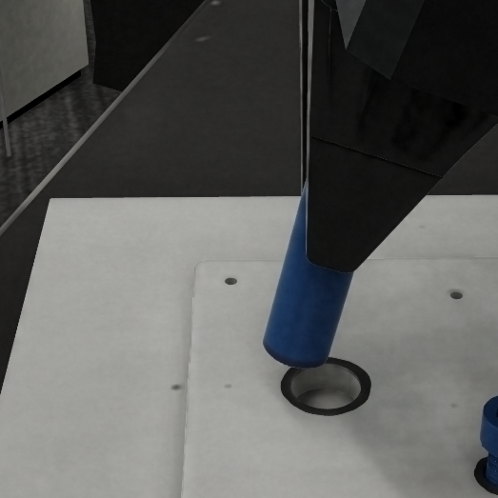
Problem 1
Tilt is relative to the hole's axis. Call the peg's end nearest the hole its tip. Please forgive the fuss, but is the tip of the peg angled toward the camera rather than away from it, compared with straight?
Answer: Yes
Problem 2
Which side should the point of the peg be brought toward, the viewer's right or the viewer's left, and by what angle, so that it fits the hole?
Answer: The viewer's right, 12.8°
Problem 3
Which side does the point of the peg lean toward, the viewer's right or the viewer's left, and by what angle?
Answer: The viewer's left, 12.8°
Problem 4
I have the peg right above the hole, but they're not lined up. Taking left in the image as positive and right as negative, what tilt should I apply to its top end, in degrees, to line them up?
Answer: 12.8°
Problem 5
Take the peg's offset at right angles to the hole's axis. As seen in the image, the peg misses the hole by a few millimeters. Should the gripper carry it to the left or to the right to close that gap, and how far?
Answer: To the right, 8 mm
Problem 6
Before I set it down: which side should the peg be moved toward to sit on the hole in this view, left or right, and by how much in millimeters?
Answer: Right, 8 millimeters
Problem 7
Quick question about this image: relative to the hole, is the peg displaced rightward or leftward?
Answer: It's displaced leftward.
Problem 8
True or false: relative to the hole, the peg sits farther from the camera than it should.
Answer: False
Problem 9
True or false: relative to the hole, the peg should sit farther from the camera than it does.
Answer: True
